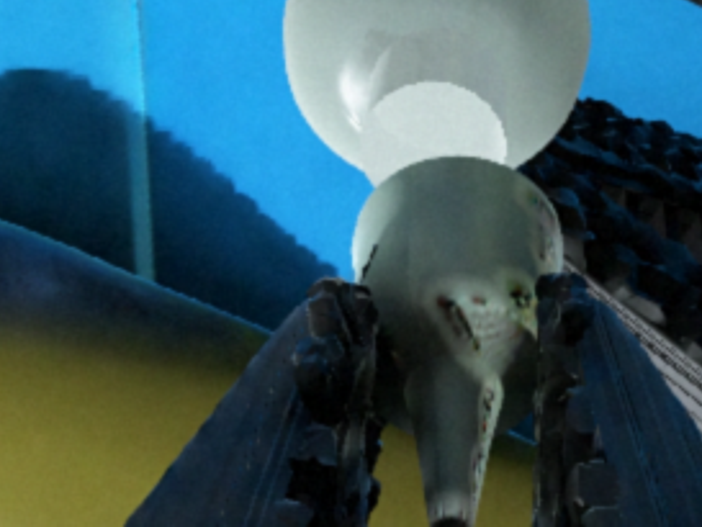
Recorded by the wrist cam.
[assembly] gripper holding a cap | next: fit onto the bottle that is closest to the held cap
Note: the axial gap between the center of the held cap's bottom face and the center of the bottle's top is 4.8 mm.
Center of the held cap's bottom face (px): x=458, y=240
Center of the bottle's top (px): x=432, y=148
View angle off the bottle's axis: 29 degrees
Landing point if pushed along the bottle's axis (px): x=460, y=204
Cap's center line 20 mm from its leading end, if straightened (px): x=446, y=437
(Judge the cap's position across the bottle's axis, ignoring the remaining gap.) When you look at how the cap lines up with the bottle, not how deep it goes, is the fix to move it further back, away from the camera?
No
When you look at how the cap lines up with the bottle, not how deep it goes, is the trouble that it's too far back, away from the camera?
Yes
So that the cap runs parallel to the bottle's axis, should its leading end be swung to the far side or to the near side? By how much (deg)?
Far side, 8 degrees
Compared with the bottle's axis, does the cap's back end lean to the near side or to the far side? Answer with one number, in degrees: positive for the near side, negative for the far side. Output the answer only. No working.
-8
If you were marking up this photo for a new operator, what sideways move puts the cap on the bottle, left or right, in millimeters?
Left, 2.4 mm
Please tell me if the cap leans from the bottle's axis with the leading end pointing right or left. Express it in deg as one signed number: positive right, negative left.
-1
